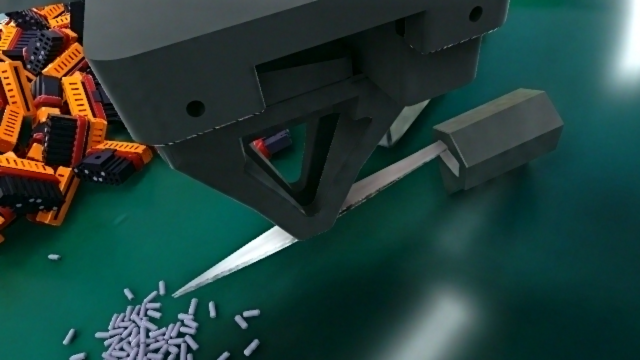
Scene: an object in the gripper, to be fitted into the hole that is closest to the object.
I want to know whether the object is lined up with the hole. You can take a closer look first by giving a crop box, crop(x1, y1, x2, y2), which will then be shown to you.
crop(380, 120, 480, 220)
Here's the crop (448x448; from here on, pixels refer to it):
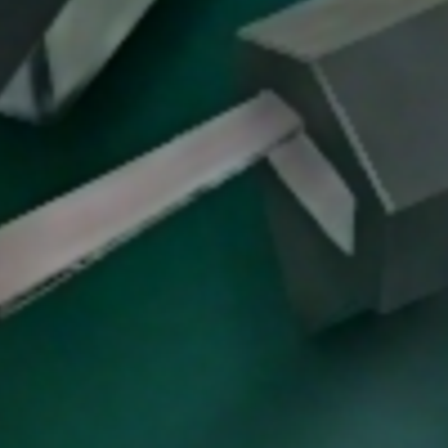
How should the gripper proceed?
Swing the object's rear end 5 degrees toward the top of the picture, pivoting on its leading end. Shift the object 5.8 mm toward the bottom of the picture and 3.2 mm away from the viewer. Then push it straight in.
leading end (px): (287, 110)
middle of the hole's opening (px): (305, 171)
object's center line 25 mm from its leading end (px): (50, 243)
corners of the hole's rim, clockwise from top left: (266, 94), (348, 190), (344, 250), (266, 154)
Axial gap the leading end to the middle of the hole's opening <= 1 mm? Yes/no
yes
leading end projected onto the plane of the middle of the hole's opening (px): (290, 109)
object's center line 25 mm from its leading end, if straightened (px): (37, 221)
